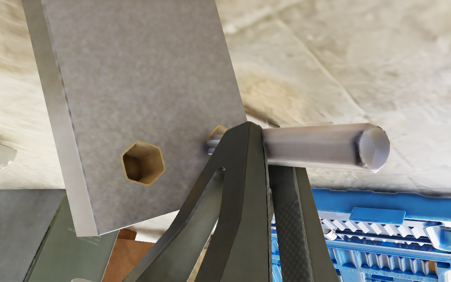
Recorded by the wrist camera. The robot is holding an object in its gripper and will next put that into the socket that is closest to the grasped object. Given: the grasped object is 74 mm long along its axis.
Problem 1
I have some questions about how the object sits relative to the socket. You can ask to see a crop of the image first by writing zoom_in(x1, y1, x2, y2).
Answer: zoom_in(160, 90, 270, 200)
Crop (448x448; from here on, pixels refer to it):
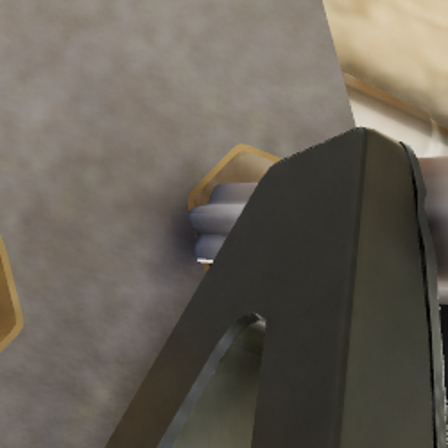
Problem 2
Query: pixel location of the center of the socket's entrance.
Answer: (261, 225)
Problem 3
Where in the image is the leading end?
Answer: (223, 228)
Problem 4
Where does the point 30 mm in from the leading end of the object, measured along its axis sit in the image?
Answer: (405, 230)
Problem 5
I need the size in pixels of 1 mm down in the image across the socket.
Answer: 10.7
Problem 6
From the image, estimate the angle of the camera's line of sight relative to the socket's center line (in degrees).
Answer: 34°
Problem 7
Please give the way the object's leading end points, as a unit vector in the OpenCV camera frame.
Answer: [-0.48, 0.01, 0.88]
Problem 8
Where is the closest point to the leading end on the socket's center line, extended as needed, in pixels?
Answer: (267, 223)
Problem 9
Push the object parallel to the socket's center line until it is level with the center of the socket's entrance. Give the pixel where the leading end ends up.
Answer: (217, 230)
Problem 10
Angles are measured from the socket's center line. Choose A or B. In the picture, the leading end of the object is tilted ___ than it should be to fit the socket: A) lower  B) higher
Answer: B
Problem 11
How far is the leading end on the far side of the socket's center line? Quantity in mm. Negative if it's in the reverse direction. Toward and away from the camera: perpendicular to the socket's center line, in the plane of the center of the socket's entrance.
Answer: -4.8
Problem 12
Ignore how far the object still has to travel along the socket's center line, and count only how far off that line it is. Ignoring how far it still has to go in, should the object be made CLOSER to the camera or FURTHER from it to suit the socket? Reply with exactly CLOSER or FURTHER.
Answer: FURTHER
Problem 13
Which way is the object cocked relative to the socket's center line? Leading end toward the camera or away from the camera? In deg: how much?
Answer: Away, 7°
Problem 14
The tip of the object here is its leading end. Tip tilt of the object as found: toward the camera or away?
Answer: As found, the tip is tilted 7° away from the camera.
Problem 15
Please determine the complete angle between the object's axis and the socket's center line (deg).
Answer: 12°
